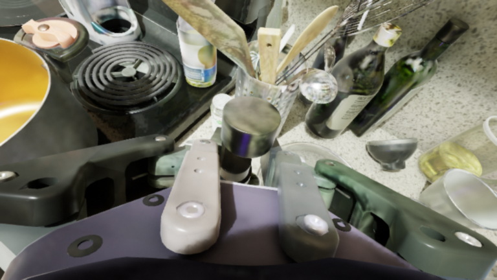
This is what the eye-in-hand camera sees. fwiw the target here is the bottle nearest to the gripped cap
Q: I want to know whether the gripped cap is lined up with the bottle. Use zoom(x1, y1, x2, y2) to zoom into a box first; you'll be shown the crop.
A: zoom(190, 80, 320, 210)
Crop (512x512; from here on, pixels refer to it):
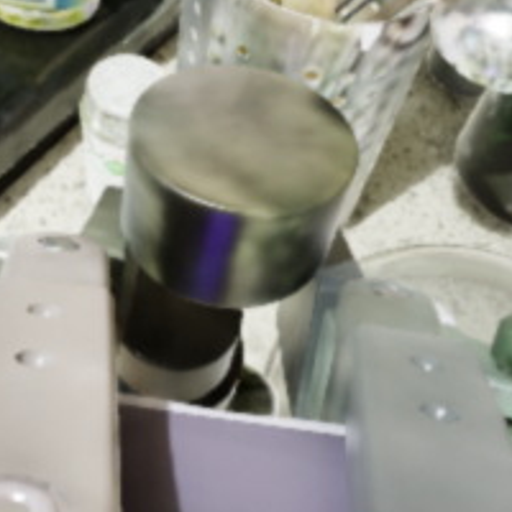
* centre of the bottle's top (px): [178, 308]
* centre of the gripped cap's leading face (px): [224, 231]
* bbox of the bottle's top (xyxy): [112, 252, 242, 369]
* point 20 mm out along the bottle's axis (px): [187, 254]
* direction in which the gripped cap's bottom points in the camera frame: [-0.15, 0.68, 0.72]
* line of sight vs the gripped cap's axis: 45 degrees
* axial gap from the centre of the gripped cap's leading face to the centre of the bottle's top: 36.7 mm
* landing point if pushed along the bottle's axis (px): [200, 337]
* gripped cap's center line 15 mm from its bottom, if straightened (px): [238, 171]
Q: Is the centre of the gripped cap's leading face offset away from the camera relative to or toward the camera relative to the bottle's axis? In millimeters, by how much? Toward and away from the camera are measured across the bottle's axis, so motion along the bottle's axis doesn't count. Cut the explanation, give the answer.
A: toward, 4.9 mm
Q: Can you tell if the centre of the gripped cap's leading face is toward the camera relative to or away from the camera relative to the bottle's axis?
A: toward
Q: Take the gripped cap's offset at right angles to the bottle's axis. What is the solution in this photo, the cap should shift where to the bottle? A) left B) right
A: A
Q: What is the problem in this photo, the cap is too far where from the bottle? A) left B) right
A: B
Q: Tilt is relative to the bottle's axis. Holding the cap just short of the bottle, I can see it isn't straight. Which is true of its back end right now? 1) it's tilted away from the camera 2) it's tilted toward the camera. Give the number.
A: 1
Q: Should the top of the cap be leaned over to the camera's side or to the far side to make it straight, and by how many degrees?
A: To the camera's side, 12 degrees.
